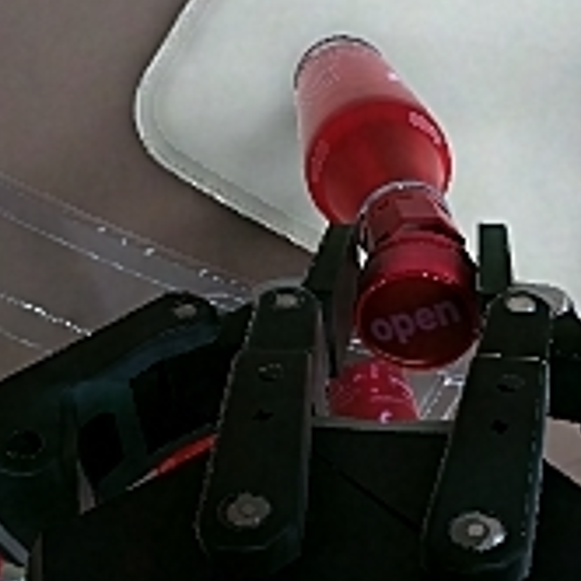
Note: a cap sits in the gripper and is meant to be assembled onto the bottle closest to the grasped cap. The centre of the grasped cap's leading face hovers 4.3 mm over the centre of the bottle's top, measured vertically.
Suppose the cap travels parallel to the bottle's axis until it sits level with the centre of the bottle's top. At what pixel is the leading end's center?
(416, 276)

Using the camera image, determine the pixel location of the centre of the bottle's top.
(419, 258)

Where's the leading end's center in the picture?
(419, 285)

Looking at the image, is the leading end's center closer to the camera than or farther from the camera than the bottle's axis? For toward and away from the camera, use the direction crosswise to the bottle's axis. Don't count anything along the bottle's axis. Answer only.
Farther

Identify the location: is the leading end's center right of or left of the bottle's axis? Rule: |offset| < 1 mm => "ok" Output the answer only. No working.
Left

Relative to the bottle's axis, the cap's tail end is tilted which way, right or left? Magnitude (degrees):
Left, 14°

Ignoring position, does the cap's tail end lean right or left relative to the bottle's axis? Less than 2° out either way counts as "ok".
Left

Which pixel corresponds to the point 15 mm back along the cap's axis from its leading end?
(416, 318)

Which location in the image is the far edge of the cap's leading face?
(440, 332)

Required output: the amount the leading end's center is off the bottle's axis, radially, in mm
5.0 mm
